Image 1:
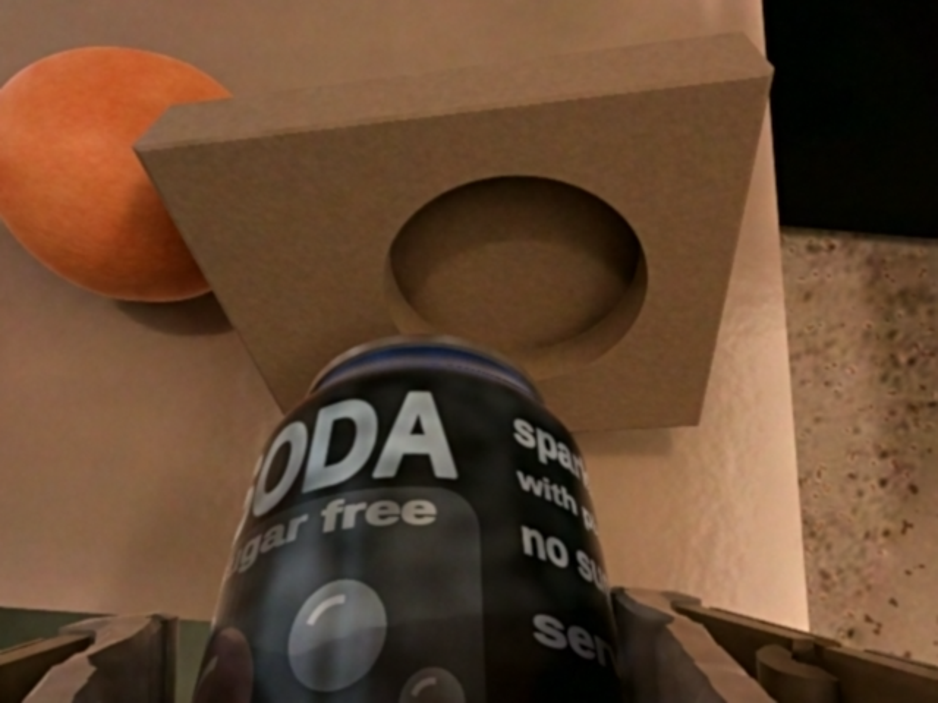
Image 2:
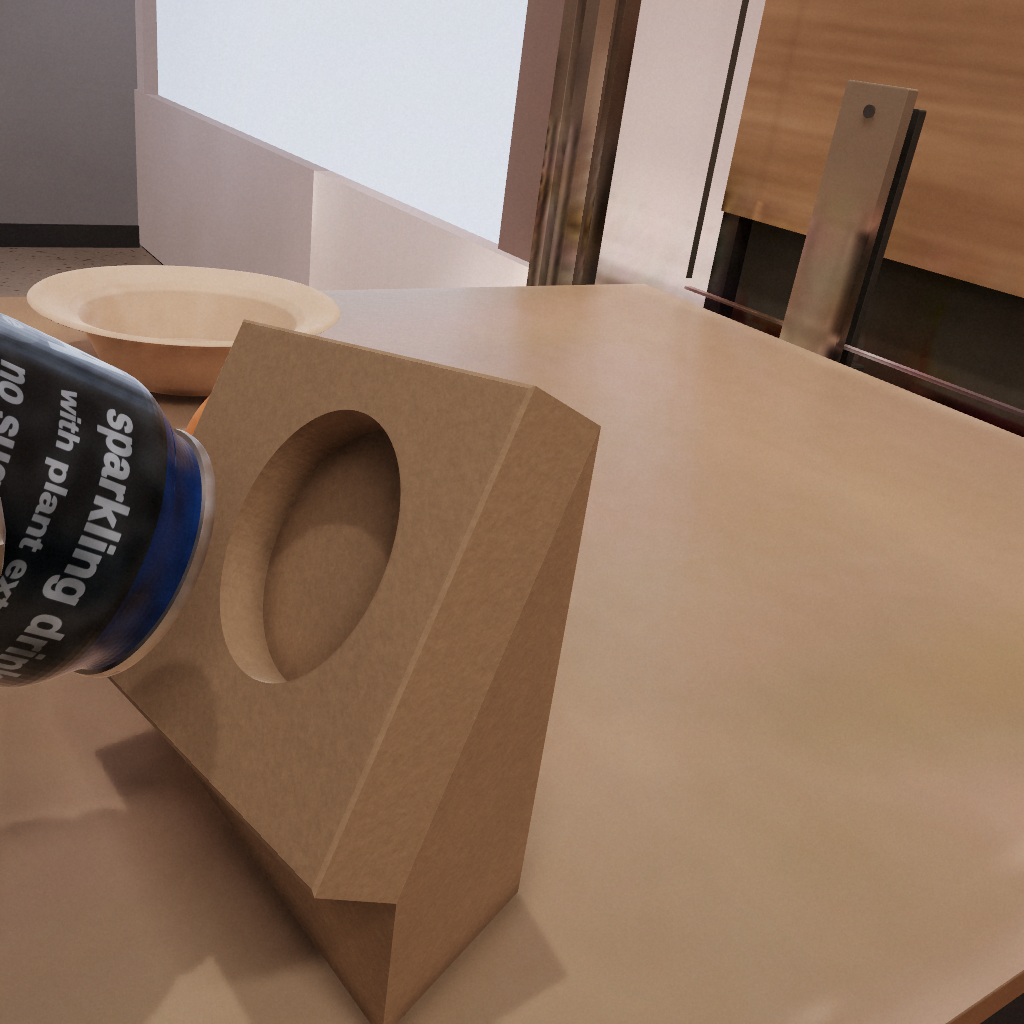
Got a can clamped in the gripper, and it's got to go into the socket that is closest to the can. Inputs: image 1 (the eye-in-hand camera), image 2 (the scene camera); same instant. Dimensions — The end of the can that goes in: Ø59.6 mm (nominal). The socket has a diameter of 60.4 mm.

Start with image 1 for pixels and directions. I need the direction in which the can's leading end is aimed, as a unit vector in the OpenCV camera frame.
[-0.02, -0.68, 0.74]

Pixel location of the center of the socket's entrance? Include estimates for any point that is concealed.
(513,294)

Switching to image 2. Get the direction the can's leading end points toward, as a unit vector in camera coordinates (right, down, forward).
[0.60, 0.33, 0.73]

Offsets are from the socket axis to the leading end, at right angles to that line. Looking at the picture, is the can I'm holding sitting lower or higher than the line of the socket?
lower

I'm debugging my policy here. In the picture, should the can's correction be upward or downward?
Upward

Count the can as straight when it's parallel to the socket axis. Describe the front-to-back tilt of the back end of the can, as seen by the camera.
Leaning toward the camera

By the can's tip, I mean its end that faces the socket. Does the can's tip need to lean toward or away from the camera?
It needs to lean toward the camera.

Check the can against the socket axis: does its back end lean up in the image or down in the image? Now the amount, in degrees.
1.6° up

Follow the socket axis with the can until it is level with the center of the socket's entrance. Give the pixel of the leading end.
(230,581)

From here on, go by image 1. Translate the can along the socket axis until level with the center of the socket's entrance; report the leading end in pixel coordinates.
(435,348)

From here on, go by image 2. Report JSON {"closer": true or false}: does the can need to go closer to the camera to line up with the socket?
{"closer": true}

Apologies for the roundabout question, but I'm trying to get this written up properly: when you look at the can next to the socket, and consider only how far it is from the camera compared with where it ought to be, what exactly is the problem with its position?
It's too far from the camera

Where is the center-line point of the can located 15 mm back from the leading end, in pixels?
(69,528)

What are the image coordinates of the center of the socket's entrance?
(303,541)

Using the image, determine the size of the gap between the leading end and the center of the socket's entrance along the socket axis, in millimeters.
24

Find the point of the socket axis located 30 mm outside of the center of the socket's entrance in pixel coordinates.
(177,495)

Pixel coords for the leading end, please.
(135,551)

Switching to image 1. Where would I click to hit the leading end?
(427,422)

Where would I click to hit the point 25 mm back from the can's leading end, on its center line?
(422,519)

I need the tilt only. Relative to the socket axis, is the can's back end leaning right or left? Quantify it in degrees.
3.5° right
